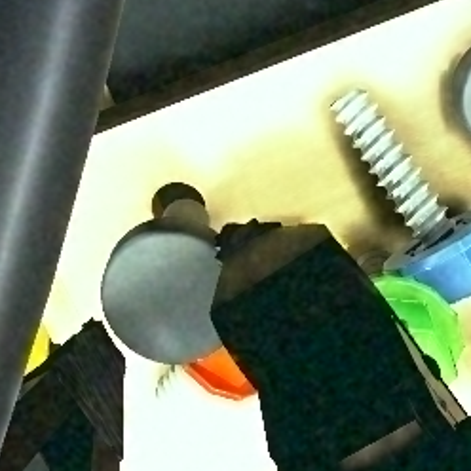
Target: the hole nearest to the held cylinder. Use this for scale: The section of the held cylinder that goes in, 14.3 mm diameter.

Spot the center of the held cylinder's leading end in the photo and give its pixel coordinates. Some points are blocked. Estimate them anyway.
(186, 221)

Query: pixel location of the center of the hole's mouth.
(178, 208)

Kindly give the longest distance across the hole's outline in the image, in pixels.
55

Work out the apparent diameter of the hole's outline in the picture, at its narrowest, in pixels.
50

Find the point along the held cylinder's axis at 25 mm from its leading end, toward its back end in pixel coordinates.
(180, 252)

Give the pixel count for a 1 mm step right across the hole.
3.4

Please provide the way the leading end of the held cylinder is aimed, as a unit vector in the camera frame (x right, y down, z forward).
[0.13, -0.16, 0.98]

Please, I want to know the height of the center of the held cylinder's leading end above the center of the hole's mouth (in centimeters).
0.34

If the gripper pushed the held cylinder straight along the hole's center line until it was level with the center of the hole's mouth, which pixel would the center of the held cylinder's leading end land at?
(187, 216)

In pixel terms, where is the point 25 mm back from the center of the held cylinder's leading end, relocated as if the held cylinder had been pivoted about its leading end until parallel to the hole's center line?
(176, 260)

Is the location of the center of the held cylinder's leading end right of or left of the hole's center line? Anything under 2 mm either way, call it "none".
Right

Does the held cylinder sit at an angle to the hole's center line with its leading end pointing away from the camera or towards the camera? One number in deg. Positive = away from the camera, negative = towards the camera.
6

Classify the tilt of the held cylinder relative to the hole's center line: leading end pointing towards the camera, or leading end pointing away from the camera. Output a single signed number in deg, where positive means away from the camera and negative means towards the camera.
6

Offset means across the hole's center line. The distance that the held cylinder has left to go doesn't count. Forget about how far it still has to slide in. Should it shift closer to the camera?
Yes

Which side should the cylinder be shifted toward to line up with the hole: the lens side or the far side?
the lens side
